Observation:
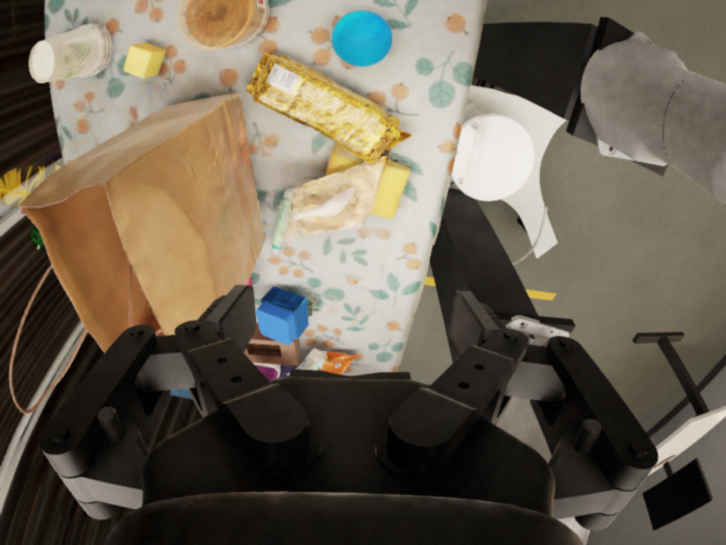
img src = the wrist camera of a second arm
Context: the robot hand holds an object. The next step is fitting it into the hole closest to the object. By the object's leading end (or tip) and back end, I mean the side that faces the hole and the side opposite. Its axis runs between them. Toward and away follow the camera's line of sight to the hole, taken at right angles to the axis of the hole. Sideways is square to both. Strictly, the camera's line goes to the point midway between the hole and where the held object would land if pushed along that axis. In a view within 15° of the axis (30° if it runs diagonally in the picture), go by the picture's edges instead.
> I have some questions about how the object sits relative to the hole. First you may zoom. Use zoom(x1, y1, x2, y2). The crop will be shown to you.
zoom(210, 310, 310, 410)
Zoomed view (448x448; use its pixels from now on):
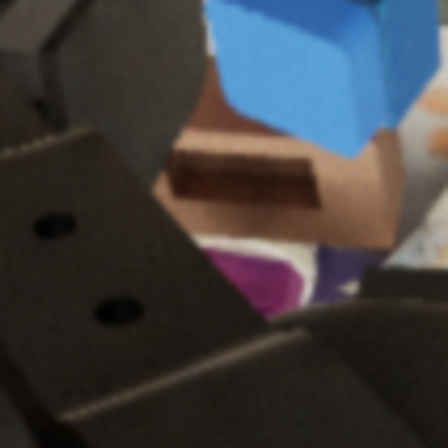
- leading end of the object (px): [221, 257]
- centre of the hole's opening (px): [240, 179]
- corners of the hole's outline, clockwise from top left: [156, 147], [311, 158], [322, 209], [173, 198]
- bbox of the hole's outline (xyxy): [156, 147, 322, 209]
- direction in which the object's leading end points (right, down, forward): [0.11, -0.87, 0.47]
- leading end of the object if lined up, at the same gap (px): [222, 248]
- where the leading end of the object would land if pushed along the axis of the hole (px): [238, 187]
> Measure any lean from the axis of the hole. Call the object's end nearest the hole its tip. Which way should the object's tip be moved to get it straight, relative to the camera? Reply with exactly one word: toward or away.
away
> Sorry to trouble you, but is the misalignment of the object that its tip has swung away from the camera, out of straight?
No
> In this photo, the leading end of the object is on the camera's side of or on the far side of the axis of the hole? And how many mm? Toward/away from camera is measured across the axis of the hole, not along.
Unclear from this view: somewhere between 4.0 mm to the camera's side and 8.0 mm to the far side. I'd look again from closer, or from another side.
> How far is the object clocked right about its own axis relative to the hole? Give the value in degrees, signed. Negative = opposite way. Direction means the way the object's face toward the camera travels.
2
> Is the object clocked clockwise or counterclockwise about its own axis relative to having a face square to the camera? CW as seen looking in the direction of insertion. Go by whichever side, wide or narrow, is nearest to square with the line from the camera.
counterclockwise
